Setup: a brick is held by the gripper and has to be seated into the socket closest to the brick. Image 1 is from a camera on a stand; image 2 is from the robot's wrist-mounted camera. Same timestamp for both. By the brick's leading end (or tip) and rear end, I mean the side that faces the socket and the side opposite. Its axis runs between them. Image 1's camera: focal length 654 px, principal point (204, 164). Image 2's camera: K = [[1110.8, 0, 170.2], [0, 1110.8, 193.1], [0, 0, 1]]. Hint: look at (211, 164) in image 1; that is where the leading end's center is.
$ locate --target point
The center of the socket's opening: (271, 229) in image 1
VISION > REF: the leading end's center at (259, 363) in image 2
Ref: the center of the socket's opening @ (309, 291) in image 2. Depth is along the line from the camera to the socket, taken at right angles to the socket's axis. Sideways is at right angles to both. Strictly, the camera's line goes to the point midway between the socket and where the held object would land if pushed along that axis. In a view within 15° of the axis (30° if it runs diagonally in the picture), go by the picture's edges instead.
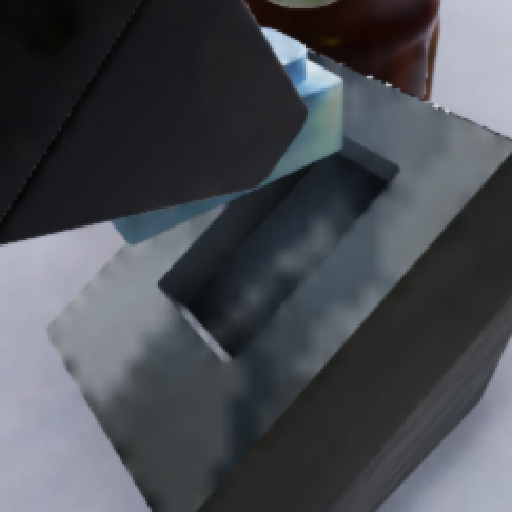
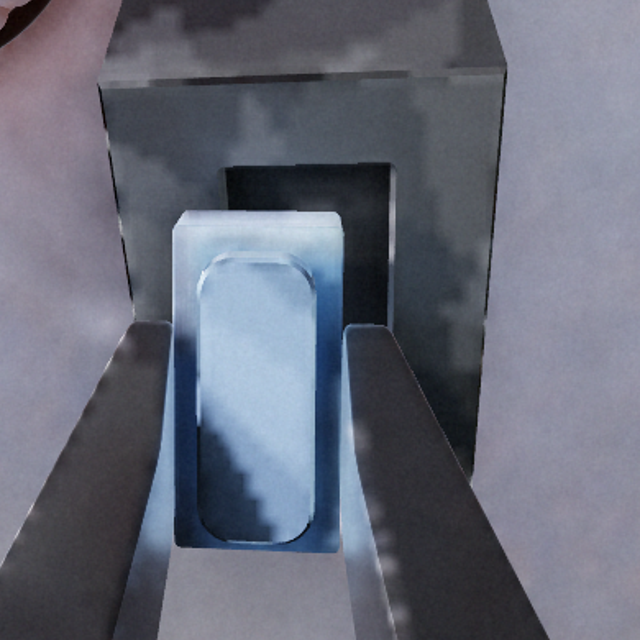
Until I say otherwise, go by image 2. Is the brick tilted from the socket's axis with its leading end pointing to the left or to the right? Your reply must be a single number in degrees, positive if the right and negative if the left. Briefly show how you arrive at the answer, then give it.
Leading end at (259, 363)
10 mm back along its center line: (256, 391)
If it were straight, that would be at (256, 436)
The difference has a component of 0.1 px to the left
At about 10.58 px/mm, that's 0.1 / 10.58 = 0.0 mm
Its rear end leans asin(0.0 / 10) = 0° that way
=> 0
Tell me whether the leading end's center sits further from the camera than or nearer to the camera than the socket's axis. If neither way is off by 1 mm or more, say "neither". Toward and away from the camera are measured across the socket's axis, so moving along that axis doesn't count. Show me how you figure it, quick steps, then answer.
Image 2: leading end at (259, 363), socket at (309, 291)
Image 1: leading end at (211, 164), socket at (271, 229)
Let g be the gap along the axis, d the offset away from image 2's camera, and s the offset to the right in image 2
s ≈ -5.1 mm
In image 2 it looks 7.4 mm out along the axis: 0.64 g + 0.77 d + 0.02 s = 7.4
In image 1 it looks -0.1 mm across the axis (right is positive): -1.0 d + 0.07 s = -0.1
Solving: g = 12.0 mm, d = -0.3 mm
=> neither
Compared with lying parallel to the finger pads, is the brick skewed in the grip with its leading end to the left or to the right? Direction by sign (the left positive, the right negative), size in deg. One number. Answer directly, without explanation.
-1
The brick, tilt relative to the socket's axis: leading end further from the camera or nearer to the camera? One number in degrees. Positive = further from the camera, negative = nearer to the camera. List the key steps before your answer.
If it were straight, the brick would be seen about 44° from end-on
It's seen about 15° from end-on
Its rear end leans 44 - 15 = 29° nearer to the camera, so its leading end points further from the camera
=> +29
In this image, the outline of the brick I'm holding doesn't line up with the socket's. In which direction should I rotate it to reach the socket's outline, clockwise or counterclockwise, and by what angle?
Counterclockwise, 2°.
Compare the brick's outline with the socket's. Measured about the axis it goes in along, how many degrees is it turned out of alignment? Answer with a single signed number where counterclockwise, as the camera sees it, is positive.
-2 degrees
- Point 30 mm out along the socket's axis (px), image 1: (151, 97)
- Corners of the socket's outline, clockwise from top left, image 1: (309, 116), (402, 168), (226, 365), (155, 284)
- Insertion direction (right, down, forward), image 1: [0.50, 0.54, 0.68]
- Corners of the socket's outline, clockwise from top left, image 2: (216, 166), (396, 162), (391, 400), (236, 399)
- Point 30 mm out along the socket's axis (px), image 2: (310, 508)
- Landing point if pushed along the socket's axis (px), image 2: (263, 288)
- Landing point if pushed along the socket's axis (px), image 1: (252, 209)
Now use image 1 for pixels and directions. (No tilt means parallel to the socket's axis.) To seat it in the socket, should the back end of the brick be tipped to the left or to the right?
left
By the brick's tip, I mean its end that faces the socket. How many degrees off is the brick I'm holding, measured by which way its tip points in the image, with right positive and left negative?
-29°
